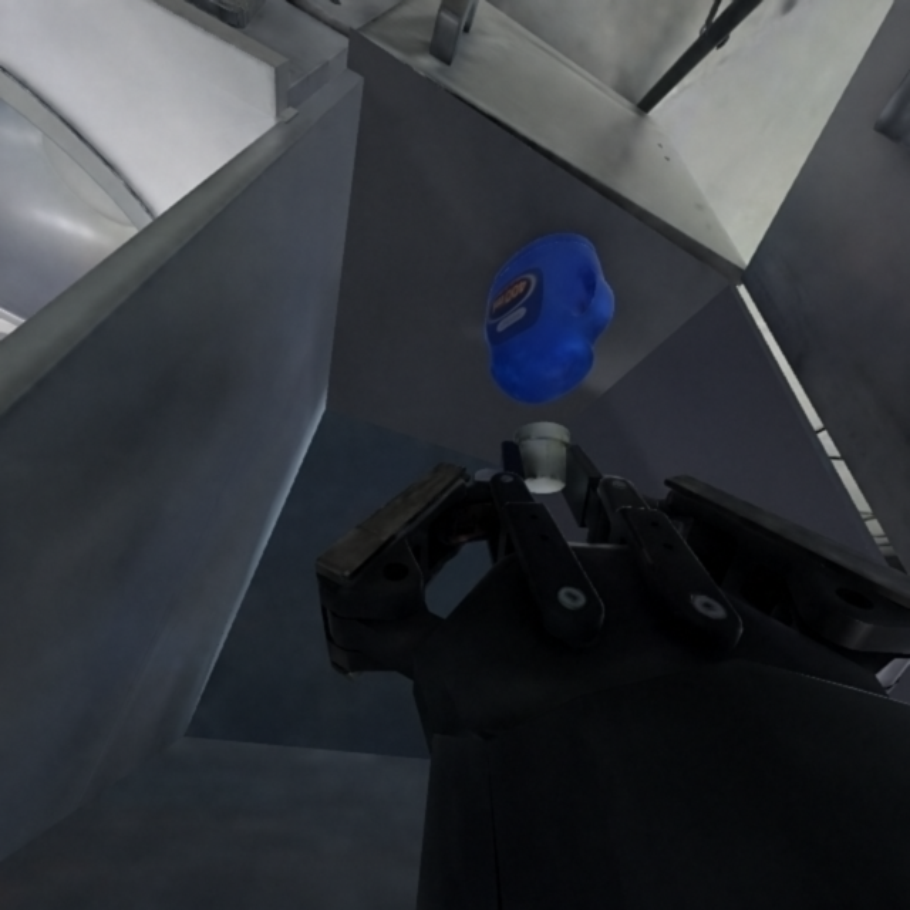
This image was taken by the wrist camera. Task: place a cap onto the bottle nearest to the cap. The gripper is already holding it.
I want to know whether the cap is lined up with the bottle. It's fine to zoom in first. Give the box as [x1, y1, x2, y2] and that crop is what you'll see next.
[460, 350, 650, 540]
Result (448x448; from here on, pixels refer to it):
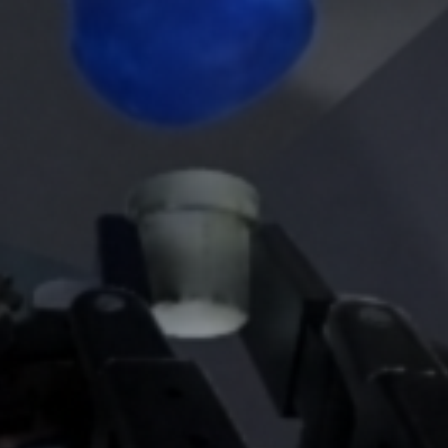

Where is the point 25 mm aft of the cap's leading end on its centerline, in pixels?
(193, 321)

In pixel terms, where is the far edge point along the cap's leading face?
(191, 231)

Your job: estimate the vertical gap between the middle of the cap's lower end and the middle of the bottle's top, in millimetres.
28.3 mm

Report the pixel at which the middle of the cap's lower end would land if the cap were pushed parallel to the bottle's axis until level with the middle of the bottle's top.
(188, 96)

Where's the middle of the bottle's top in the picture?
(199, 97)

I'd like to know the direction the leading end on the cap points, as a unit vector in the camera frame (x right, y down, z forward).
[0.08, -0.90, 0.43]

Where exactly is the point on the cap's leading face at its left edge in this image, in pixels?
(124, 204)

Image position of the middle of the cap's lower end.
(190, 202)

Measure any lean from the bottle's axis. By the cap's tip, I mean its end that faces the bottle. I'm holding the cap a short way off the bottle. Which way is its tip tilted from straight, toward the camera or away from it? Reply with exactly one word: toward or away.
toward
